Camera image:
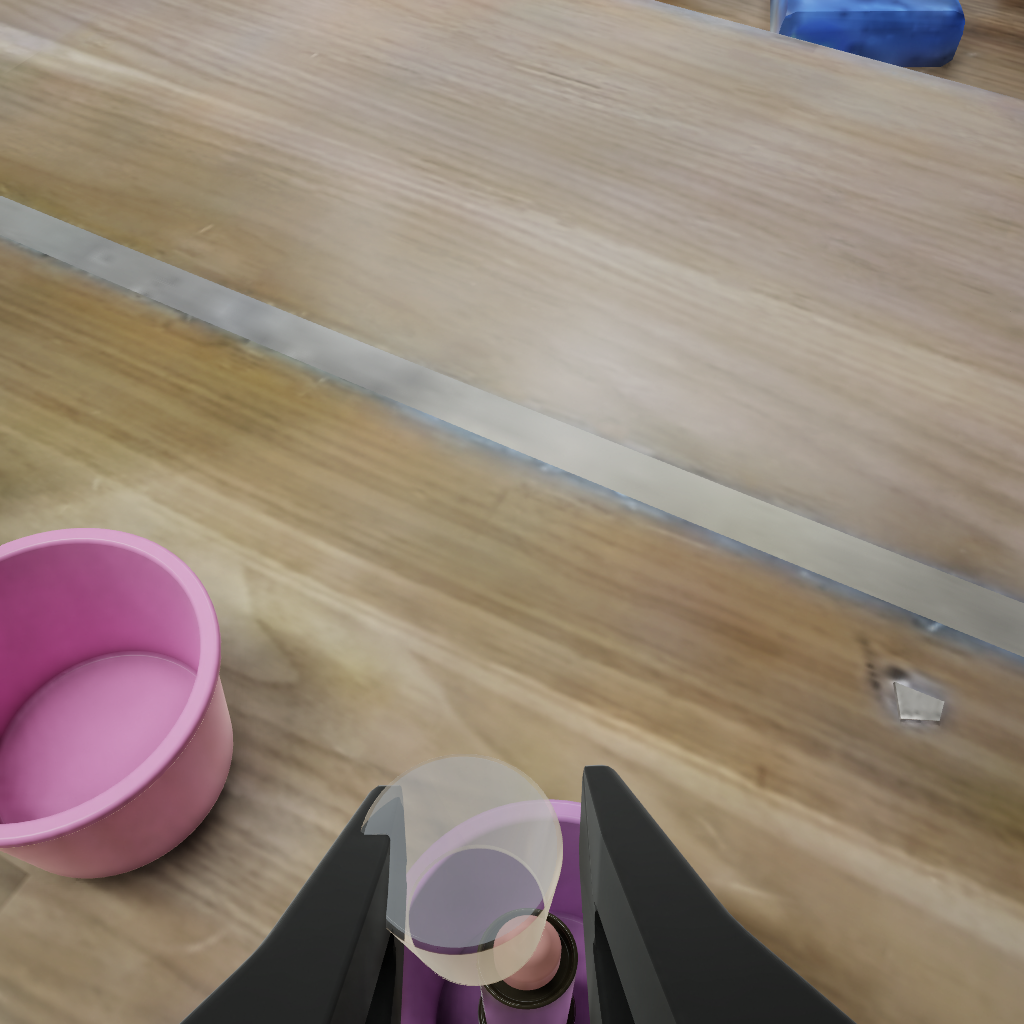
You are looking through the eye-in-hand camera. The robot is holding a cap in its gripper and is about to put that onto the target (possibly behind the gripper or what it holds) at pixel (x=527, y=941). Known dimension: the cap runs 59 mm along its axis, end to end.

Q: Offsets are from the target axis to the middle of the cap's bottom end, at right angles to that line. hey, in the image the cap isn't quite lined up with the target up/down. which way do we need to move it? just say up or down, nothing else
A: down
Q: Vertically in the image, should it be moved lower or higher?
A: Lower
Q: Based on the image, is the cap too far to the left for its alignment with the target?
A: Yes
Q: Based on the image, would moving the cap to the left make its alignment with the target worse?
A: Yes
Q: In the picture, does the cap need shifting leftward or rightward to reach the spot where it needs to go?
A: It needs shifting rightward.
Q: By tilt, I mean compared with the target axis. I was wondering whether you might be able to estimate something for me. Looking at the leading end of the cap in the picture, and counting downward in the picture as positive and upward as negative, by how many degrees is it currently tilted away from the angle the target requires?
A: -8.6°
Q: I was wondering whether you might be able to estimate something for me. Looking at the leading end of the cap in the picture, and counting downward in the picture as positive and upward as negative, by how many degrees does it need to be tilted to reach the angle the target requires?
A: +8.6°
